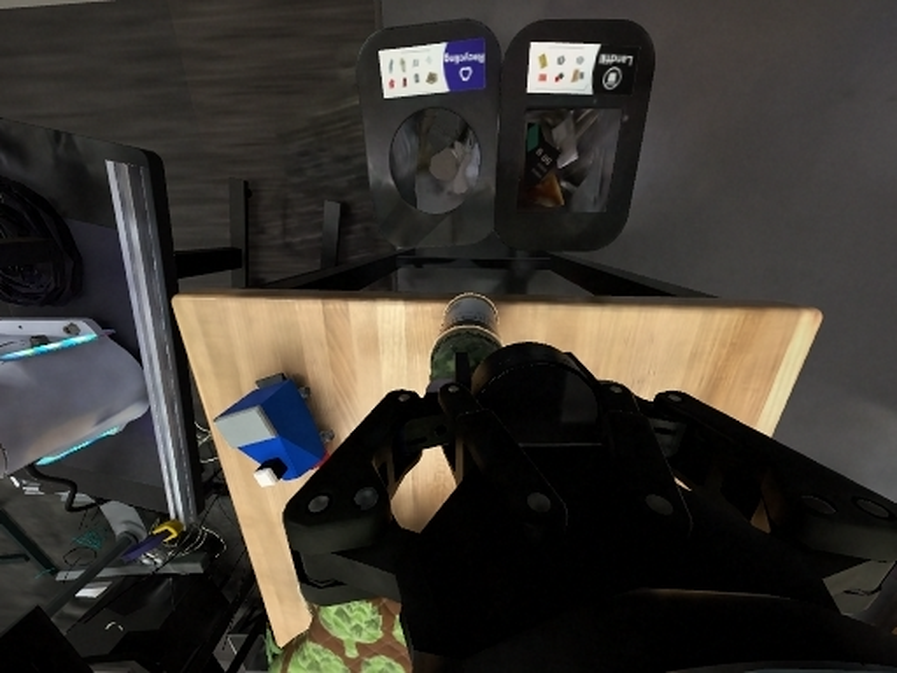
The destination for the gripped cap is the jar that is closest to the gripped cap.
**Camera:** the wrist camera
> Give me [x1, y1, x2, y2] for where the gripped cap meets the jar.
[380, 210, 680, 510]
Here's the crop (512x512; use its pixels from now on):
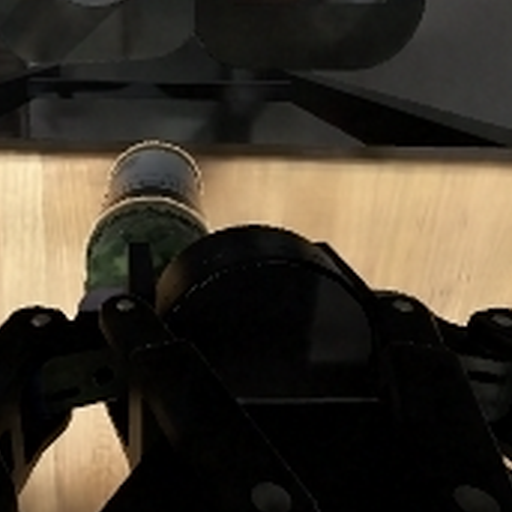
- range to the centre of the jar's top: 16.9 cm
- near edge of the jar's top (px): (140, 231)
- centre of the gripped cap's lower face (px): (246, 314)
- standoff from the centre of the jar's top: 29.1 mm
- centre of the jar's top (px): (148, 291)
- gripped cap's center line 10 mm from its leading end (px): (255, 336)
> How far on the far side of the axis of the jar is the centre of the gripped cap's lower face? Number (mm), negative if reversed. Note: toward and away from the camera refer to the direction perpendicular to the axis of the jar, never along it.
-6.0
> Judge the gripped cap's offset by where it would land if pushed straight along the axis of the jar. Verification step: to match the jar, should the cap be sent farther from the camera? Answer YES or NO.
YES
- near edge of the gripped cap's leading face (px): (240, 225)
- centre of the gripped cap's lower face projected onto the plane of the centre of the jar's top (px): (232, 266)
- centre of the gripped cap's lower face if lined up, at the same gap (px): (145, 342)
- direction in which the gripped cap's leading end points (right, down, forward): [0.03, -0.33, 0.94]
